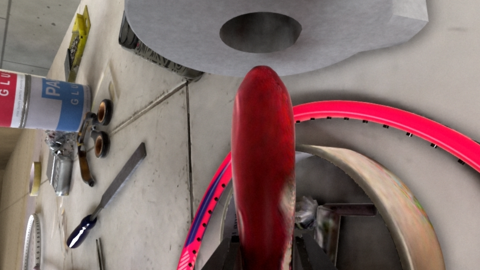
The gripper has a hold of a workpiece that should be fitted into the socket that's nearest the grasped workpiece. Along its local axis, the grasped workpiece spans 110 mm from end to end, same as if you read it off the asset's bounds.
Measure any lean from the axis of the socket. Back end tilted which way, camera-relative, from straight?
Away from the camera.

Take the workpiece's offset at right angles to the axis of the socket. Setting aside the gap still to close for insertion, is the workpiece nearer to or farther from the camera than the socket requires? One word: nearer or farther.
farther

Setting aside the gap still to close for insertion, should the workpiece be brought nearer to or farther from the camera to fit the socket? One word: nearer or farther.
nearer
